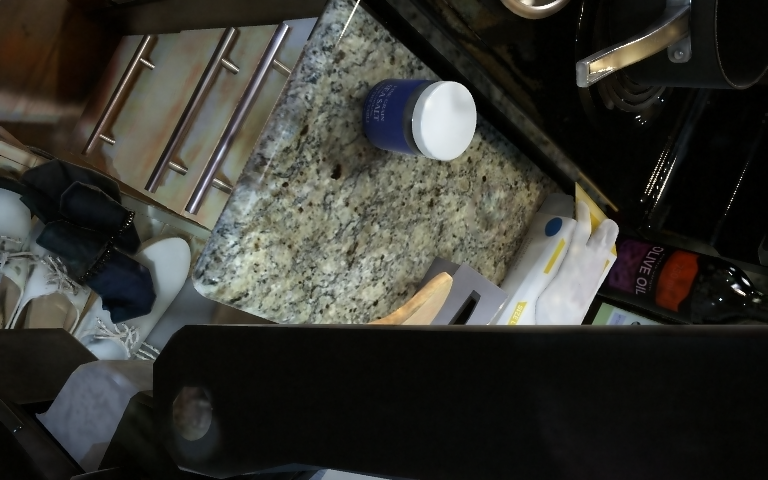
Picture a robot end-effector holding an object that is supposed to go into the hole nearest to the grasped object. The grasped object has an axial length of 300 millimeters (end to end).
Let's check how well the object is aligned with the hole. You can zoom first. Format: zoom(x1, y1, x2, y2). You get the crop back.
zoom(360, 250, 490, 380)
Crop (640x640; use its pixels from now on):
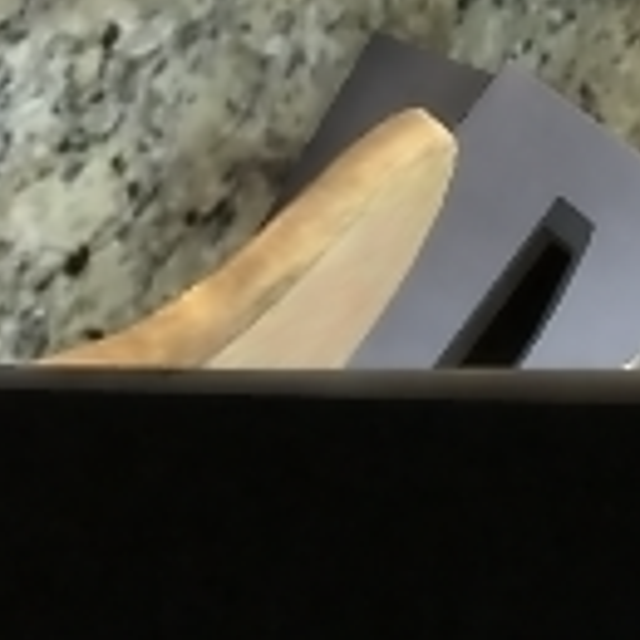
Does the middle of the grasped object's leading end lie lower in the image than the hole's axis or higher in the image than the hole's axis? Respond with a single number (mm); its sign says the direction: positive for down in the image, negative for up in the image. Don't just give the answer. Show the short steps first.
Leading end at x=355, y=319, hole at x=469, y=377
Gap along the axis ≈ 207.0 mm
Pushed straight in, it lands at x=468, y=383
Its miss has a component of 5.7 px down in the image
Scale that way ≈ 5.22 px/mm
Offset = 5.7 / 5.22 = 1.1 mm
Final answer: 1.1
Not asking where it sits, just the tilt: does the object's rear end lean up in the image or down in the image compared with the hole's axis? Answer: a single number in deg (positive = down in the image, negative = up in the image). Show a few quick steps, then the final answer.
Leading end at x=355, y=319
50 mm back along its center line: x=254, y=354
If it were straight, that would be at x=306, y=292
The difference has a component of 60.8 px down in the image
At about 9.27 px/mm, that's 60.8 / 9.27 = 6.6 mm
Its rear end leans asin(6.6 / 50) = 8° that way, so its leading end points up in the image
Final answer: 8
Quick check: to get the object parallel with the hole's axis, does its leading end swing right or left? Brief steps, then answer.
Leading end at x=355, y=319
50 mm back along its center line: x=254, y=354
If it were straight, that would be at x=306, y=292
The difference has a component of 54.2 px left
At about 9.15 px/mm, that's 54.2 / 9.15 = 5.9 mm
Its rear end leans asin(5.9 / 50) = 7° that way, so its leading end points right
Final answer: Left
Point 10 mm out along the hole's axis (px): x=465, y=375
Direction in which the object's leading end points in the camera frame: [0.30, 0.05, 0.95]
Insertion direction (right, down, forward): [0.18, 0.18, 0.97]
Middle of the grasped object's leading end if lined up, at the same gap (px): x=355, y=310
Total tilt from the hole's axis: 10 degrees
